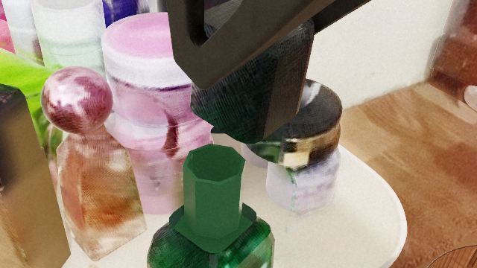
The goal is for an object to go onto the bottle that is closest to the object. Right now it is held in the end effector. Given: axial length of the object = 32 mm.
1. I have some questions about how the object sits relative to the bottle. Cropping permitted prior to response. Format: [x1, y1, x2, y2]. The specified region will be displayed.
[90, 0, 350, 260]
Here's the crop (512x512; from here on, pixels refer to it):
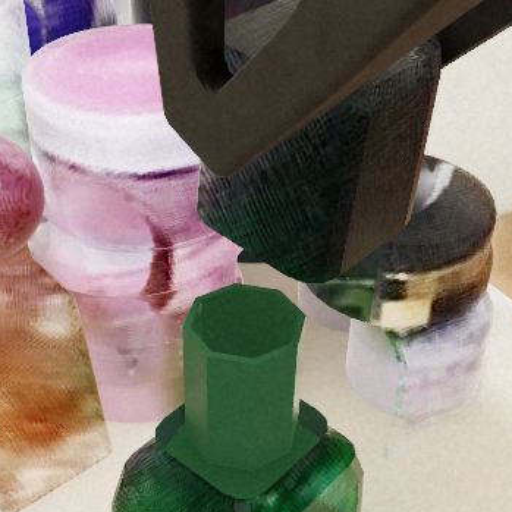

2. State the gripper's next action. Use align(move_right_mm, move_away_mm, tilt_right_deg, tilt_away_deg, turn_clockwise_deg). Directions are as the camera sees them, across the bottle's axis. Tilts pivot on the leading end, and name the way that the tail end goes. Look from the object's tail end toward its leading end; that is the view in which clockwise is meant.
align(-9.7, 4.2, -3, 3, 0)

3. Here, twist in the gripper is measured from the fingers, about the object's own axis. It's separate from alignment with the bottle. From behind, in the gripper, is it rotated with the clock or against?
against

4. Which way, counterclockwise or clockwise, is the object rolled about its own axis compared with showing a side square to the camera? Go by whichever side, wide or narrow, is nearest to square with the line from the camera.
clockwise

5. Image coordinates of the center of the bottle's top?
(245, 321)

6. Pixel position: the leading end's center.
(304, 211)

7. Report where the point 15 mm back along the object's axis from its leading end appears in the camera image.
(315, 135)

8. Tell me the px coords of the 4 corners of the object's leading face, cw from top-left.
(180, 209), (295, 144), (423, 213), (315, 294)

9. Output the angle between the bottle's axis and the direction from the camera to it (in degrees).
49°

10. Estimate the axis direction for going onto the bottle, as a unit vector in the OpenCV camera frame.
[-0.05, 0.80, 0.60]

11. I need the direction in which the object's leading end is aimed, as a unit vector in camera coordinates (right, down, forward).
[-0.11, 0.76, 0.64]

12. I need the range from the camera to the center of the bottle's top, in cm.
17.3 cm

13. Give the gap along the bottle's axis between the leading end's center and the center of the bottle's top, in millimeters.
28.7 mm

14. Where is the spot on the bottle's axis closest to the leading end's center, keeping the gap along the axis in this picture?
(248, 195)

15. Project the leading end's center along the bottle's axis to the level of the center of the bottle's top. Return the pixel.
(295, 338)
